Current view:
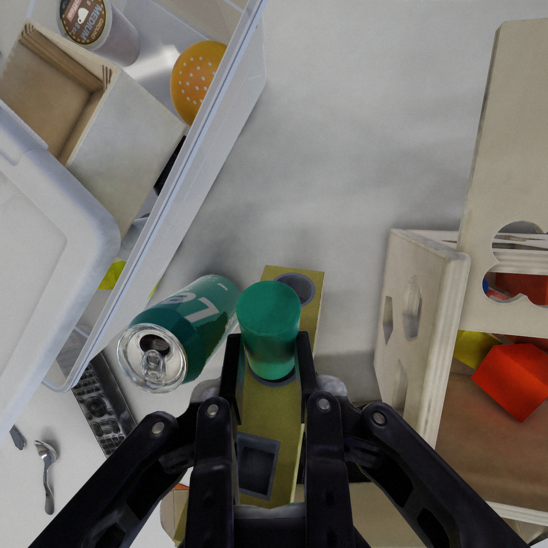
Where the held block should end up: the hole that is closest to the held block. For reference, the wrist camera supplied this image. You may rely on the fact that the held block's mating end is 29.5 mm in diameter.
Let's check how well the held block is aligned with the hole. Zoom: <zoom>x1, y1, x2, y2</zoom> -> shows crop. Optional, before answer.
<zoom>200, 260, 370, 430</zoom>
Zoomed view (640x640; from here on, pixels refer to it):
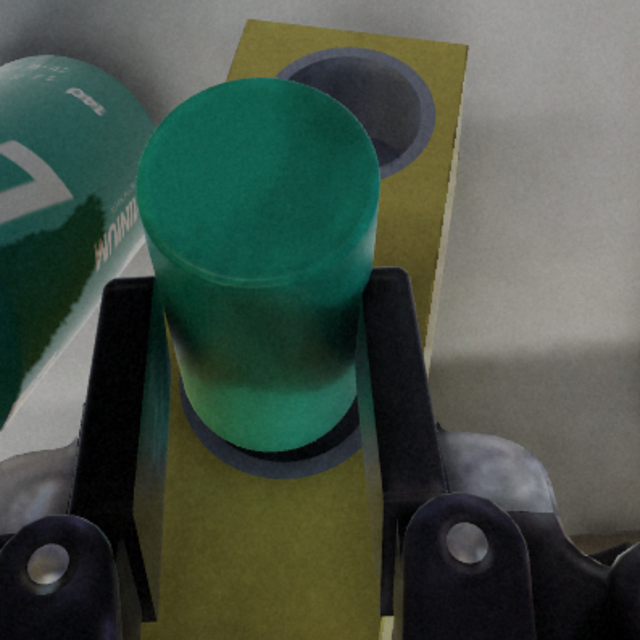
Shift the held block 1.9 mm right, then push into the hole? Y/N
No. Tilt the held block's back end 5 degrees away from the camera, pivoting on its leading end. Then make that move, and slide it straight in.
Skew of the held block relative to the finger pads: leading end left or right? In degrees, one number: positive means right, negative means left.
1
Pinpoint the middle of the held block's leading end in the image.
[272, 362]
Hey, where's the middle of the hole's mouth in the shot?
[285, 372]
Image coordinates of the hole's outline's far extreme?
[274, 292]
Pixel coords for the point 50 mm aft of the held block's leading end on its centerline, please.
[258, 212]
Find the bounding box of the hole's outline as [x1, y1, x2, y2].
[195, 292, 376, 462]
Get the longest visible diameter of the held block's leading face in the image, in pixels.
180 px
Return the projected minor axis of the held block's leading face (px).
174 px
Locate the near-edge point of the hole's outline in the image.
[298, 461]
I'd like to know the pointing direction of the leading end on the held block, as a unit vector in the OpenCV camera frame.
[0.03, 0.61, 0.79]
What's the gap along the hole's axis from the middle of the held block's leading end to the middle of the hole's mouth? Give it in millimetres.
5.0 mm
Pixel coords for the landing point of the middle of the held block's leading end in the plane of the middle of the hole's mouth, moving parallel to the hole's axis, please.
[274, 375]
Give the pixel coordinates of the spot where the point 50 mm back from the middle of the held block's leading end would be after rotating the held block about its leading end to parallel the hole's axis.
[245, 183]
